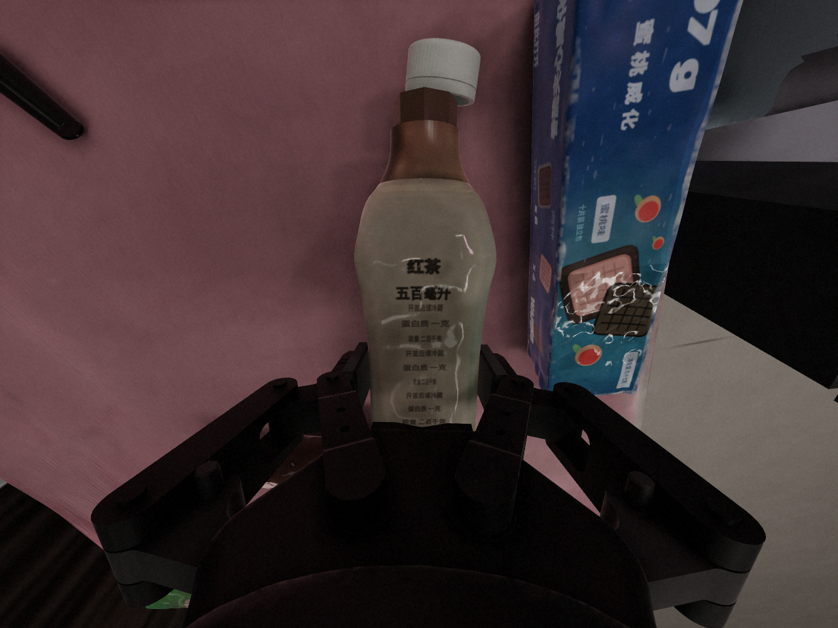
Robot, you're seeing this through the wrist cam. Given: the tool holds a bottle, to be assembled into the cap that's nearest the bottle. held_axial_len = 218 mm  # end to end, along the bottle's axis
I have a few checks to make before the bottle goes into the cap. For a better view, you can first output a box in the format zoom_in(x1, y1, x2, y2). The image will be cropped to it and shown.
zoom_in(240, 10, 540, 310)
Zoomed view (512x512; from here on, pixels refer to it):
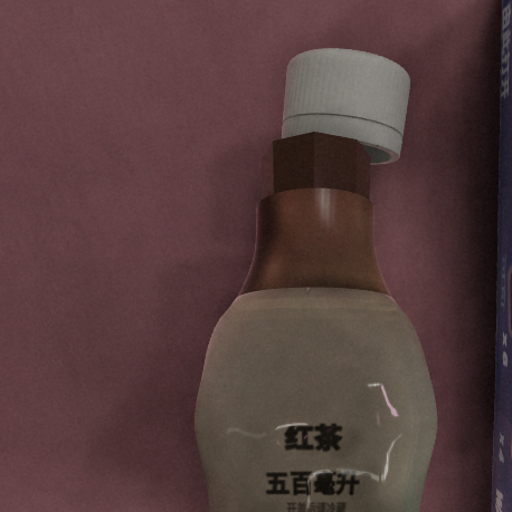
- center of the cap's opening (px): (340, 152)
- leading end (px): (315, 158)
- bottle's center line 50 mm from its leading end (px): (313, 379)
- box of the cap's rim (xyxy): [289, 138, 391, 163]
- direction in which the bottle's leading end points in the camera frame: [0.00, -0.96, -0.28]
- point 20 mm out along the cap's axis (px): (330, 239)
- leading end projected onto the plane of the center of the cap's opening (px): (318, 134)

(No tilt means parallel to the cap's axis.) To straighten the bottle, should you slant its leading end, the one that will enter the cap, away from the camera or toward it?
toward

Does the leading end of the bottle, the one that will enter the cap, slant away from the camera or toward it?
away

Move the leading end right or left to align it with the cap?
right

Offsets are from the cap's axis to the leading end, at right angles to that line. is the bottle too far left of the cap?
yes

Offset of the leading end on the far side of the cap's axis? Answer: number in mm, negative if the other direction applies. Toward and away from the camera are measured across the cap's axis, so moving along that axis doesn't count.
-17

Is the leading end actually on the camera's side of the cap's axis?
yes

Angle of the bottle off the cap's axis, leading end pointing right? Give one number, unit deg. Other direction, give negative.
-6

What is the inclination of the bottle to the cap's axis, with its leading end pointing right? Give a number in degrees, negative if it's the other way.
-6
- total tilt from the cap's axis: 14°
